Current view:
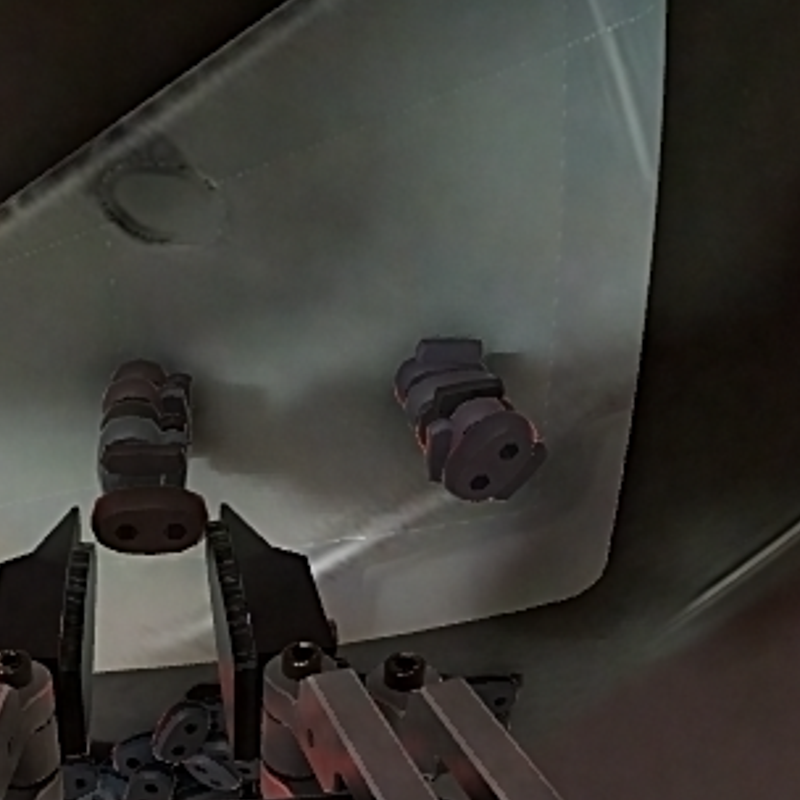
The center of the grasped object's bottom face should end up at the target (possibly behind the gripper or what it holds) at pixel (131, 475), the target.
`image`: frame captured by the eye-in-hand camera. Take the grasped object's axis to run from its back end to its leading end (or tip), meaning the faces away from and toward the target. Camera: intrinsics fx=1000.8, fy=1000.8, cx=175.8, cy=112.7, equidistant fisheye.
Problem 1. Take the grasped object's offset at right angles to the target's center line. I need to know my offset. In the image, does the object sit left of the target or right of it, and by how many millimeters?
Right of it, 3.4 mm
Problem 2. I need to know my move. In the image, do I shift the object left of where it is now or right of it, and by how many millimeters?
Left of it, 3.4 mm
